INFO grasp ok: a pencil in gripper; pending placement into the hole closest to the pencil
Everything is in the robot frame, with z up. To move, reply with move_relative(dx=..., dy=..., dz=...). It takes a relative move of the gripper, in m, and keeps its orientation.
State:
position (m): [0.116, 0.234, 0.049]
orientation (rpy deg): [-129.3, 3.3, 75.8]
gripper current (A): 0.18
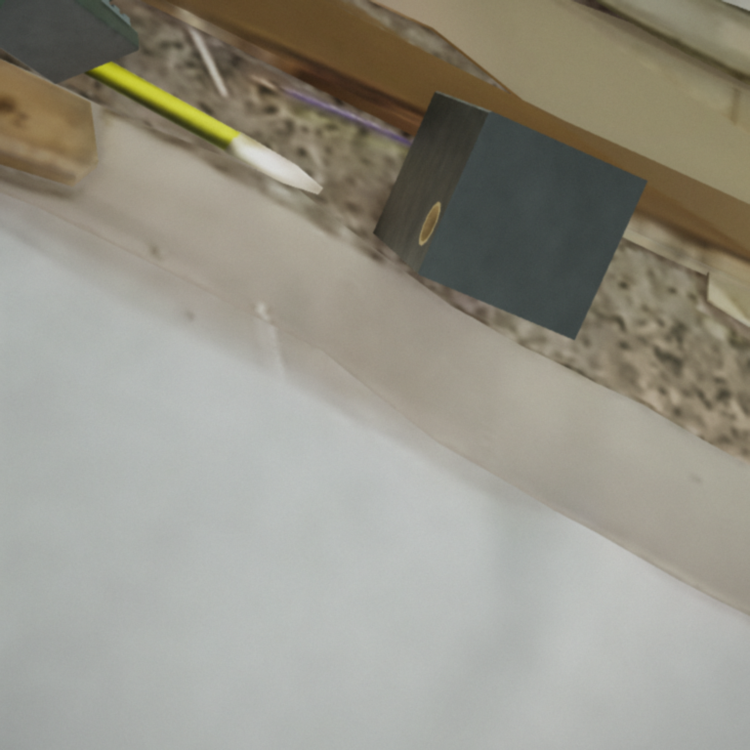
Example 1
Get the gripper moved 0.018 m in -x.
move_relative(dx=-0.018, dy=0.000, dz=0.000)
